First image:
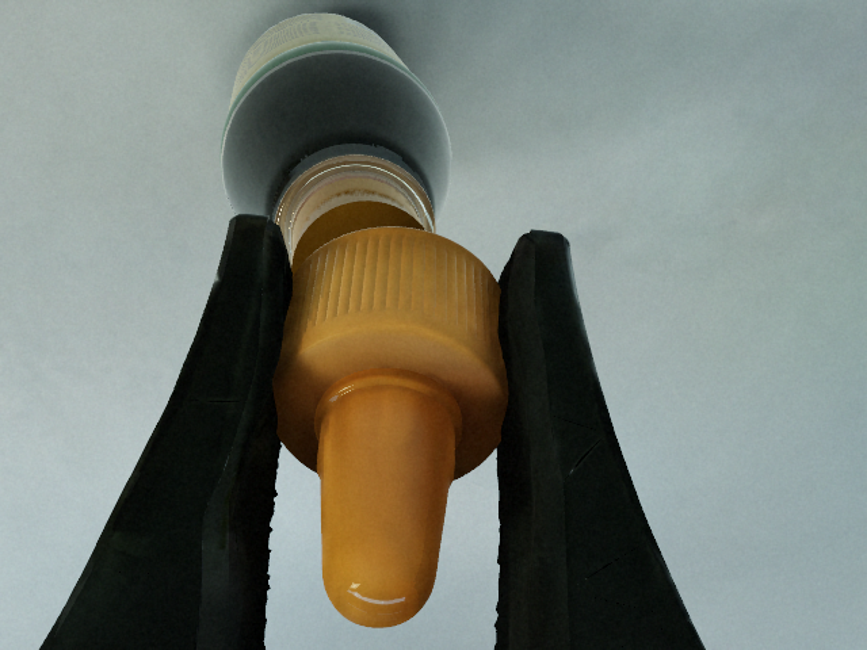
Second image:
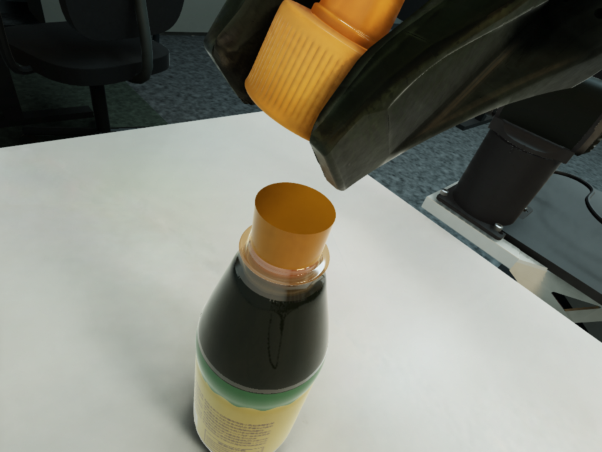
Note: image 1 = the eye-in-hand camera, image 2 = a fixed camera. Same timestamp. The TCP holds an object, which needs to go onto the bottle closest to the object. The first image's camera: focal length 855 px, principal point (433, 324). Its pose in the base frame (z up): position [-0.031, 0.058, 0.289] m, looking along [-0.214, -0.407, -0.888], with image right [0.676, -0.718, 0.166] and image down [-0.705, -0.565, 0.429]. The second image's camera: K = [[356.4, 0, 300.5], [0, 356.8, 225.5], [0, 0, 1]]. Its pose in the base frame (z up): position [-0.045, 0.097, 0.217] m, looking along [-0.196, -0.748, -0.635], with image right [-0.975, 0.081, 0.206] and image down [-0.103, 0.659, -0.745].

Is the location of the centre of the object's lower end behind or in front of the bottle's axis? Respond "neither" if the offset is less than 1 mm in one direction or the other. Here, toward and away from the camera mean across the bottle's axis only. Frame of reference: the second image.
in front
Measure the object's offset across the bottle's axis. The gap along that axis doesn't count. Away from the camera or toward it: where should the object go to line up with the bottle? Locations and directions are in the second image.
Away from it
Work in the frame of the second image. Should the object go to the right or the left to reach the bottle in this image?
The right
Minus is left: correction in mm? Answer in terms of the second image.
4 mm
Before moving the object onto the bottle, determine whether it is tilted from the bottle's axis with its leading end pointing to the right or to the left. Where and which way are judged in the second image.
left
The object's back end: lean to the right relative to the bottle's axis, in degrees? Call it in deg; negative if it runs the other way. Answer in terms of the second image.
16
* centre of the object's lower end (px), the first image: (395, 317)
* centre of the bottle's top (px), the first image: (365, 271)
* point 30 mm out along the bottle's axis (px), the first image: (385, 349)
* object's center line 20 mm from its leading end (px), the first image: (388, 421)
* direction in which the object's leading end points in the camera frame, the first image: [0.01, -0.64, 0.77]
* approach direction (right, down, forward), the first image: [-0.17, -0.43, 0.89]
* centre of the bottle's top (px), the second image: (296, 206)
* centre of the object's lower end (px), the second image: (302, 114)
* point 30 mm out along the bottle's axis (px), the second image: (319, 113)
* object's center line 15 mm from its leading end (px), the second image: (334, 55)
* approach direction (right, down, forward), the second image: [-0.21, 0.74, 0.63]
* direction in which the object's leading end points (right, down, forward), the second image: [-0.47, 0.71, 0.52]
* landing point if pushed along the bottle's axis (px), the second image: (281, 209)
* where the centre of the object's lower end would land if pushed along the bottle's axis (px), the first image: (373, 243)
